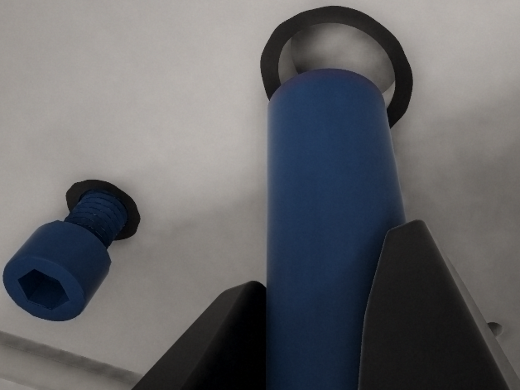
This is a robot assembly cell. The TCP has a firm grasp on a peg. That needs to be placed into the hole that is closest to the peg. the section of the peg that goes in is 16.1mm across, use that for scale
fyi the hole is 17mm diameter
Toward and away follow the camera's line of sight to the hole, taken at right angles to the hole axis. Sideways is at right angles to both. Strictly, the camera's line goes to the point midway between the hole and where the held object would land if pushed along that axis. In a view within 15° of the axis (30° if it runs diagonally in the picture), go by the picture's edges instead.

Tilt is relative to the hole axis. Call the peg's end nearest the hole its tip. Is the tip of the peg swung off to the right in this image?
No.
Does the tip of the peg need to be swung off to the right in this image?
Yes.
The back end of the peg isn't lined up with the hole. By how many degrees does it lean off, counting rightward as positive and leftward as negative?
+18.7°
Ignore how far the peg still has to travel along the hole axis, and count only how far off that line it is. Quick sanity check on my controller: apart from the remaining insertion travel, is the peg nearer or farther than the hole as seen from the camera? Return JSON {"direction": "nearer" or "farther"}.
{"direction": "farther"}
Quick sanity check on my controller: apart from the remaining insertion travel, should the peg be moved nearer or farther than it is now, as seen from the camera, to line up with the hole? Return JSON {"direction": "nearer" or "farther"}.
{"direction": "nearer"}
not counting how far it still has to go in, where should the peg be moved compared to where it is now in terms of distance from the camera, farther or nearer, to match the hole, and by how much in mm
nearer, 1.8 mm
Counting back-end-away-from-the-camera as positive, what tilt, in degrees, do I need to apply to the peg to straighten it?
-7.6 degrees
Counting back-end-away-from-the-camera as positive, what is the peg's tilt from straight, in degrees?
7.6 degrees
